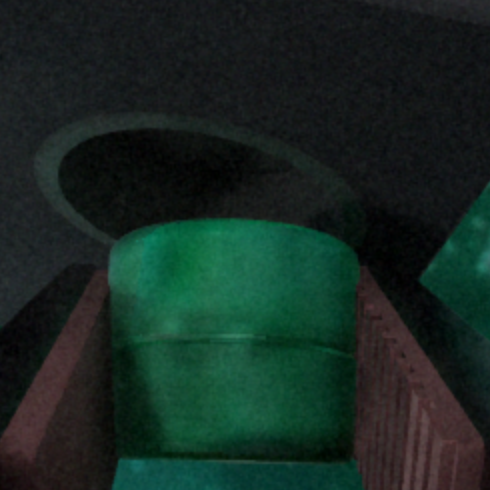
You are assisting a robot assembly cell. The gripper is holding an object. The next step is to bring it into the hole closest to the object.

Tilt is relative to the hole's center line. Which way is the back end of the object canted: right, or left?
It's canted right.
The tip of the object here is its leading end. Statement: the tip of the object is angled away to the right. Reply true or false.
false
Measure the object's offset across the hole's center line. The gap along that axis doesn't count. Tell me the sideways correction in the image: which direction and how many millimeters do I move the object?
Left, 5 mm
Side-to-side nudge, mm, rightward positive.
-5 mm
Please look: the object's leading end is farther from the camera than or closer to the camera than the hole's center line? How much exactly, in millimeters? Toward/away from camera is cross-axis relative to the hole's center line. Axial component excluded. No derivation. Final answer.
closer, 3 mm
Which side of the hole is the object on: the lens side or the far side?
the lens side
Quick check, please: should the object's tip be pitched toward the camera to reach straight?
No
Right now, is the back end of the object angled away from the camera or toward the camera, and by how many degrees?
Away from the camera, 7.9 degrees
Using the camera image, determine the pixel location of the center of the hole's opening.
(202,212)
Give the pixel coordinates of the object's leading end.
(235,253)
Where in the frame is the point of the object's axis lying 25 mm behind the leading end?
(230,450)
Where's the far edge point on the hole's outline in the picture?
(196,267)
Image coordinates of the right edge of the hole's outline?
(340,240)
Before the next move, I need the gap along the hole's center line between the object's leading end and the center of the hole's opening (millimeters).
6 mm
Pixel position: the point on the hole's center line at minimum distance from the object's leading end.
(195,255)
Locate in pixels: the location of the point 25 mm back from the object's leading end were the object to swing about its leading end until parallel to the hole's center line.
(204,445)
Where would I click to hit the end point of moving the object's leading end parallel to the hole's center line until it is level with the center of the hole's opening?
(242,209)
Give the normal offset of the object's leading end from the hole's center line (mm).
6 mm
